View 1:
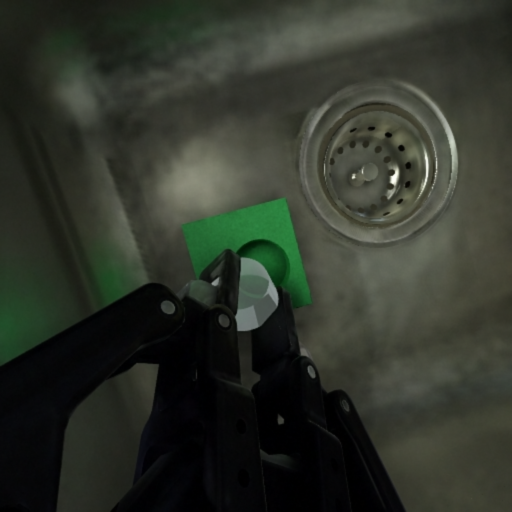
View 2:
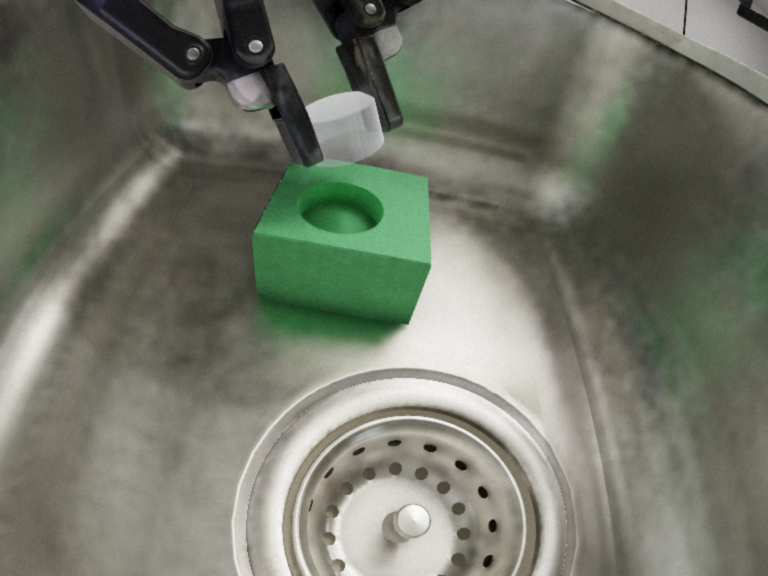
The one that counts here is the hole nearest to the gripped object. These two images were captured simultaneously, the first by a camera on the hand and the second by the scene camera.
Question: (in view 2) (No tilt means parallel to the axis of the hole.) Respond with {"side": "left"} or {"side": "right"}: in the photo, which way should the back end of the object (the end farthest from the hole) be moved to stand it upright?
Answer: {"side": "right"}
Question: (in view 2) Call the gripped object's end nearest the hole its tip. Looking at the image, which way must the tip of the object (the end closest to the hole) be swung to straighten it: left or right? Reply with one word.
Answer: left
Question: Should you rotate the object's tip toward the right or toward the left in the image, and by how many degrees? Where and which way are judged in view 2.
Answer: Toward the left, 22.0°
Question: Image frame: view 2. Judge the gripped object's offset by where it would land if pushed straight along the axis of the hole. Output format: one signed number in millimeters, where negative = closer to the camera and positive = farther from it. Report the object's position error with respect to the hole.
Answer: 13
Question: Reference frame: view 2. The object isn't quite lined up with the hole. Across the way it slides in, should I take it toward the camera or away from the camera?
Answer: toward
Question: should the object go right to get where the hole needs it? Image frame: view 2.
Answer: yes
